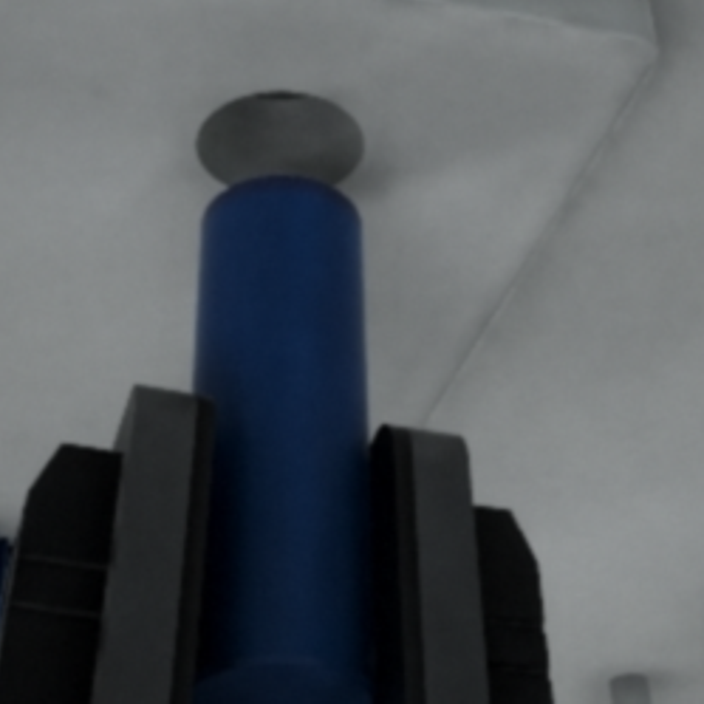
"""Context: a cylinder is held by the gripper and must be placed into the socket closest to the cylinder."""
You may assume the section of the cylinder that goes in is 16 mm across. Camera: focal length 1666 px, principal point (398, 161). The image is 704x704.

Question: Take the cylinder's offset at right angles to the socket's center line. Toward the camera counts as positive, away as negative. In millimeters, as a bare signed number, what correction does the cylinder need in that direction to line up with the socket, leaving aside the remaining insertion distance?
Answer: 1.8

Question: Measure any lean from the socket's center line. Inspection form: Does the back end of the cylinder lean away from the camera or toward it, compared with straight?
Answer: The back end leans 4.1° toward the camera.

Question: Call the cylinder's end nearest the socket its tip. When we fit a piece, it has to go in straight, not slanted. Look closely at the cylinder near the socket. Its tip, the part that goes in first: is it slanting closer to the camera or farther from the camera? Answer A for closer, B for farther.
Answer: B
